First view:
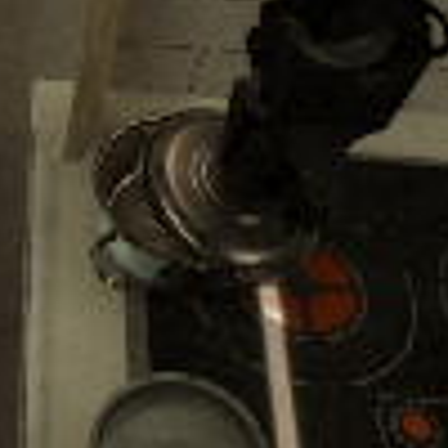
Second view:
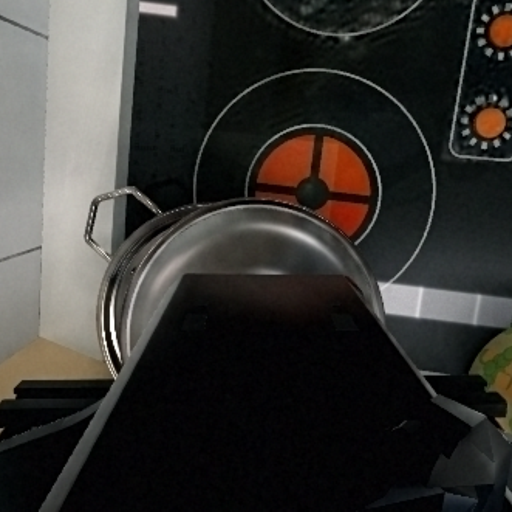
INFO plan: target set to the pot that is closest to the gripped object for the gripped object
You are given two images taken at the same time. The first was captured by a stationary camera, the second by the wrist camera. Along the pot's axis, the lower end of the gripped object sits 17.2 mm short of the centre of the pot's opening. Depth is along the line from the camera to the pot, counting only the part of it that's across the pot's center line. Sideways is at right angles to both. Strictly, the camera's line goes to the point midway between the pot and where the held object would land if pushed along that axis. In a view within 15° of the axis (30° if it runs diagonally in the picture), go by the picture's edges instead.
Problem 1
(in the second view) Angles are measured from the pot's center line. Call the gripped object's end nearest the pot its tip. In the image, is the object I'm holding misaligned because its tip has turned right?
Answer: No
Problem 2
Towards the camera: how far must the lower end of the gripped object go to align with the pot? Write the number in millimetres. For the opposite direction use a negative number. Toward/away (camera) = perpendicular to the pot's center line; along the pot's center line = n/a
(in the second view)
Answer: -14.3
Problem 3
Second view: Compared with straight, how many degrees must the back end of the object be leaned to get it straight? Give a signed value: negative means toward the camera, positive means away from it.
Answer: +14°
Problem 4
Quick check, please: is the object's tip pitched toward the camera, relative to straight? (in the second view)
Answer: No
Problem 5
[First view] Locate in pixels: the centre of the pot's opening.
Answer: (196, 186)
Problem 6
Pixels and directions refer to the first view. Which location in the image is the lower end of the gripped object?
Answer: (230, 191)
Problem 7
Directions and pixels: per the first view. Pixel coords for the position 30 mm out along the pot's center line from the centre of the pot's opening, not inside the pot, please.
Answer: (210, 144)
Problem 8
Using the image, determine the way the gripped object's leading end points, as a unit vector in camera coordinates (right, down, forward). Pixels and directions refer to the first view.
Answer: [-0.25, 0.55, 0.79]
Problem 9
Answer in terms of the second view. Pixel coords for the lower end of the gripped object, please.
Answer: (255, 329)
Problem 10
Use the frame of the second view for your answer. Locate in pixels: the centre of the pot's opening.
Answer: (217, 329)
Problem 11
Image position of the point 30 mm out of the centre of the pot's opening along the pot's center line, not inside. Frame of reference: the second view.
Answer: (196, 371)
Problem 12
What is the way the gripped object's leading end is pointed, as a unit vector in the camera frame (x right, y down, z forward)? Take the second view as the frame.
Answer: [-0.06, 0.08, 0.99]
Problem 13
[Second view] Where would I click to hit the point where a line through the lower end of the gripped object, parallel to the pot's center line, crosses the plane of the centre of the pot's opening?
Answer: (261, 309)
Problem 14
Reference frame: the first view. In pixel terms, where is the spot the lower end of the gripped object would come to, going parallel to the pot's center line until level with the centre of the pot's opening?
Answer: (221, 214)
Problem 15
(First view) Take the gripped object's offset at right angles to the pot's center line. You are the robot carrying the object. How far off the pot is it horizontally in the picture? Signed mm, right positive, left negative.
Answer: +15.3 mm
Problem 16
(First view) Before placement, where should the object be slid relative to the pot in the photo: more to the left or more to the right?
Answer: It should be slid more to the left.
